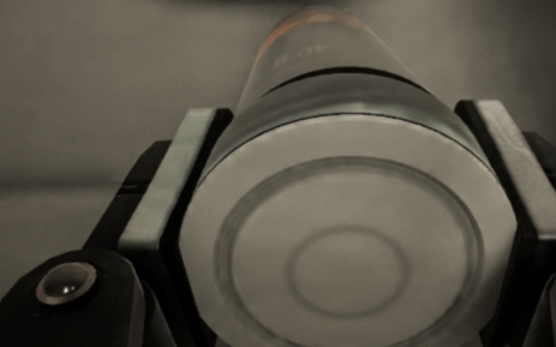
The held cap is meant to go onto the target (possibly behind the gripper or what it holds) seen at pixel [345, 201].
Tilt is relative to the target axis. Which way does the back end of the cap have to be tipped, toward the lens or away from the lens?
Toward the lens
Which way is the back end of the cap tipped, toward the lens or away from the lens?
Away from the lens
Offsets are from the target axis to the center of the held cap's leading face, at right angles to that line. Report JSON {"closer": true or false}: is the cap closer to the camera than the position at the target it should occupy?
{"closer": true}
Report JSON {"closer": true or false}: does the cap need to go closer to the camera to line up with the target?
{"closer": false}
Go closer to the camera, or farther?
Farther.
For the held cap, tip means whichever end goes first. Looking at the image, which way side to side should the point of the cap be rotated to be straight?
Left
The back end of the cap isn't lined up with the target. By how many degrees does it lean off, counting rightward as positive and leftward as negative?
-4°
